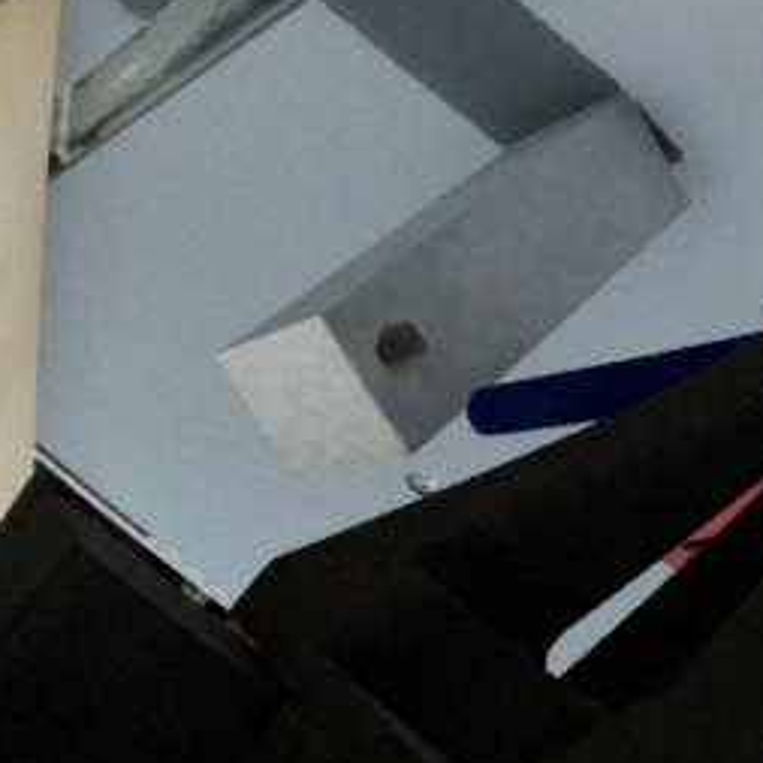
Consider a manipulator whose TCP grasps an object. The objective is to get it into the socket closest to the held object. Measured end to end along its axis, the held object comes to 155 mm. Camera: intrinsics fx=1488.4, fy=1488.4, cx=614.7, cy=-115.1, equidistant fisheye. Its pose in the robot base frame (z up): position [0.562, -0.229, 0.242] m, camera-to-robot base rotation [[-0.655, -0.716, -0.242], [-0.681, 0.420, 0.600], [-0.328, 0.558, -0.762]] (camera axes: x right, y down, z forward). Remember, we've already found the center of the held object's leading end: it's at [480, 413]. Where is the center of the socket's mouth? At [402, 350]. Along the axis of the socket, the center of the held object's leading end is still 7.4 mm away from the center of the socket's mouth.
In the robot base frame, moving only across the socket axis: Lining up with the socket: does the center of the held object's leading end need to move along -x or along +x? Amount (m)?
+x, 0.010 m

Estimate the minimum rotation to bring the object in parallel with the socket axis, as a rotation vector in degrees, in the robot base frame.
[4, 0, 2]

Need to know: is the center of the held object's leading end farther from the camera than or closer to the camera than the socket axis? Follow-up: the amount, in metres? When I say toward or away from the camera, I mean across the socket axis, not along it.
Farther, 0.003 m

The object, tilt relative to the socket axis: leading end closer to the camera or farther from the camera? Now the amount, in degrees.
Farther, 1 degree
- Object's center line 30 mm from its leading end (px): [655, 383]
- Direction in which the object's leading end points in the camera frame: [-0.68, 0.36, 0.64]
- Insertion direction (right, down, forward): [-0.68, 0.42, 0.60]
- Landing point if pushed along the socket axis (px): [443, 423]
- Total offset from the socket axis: 0.010 m
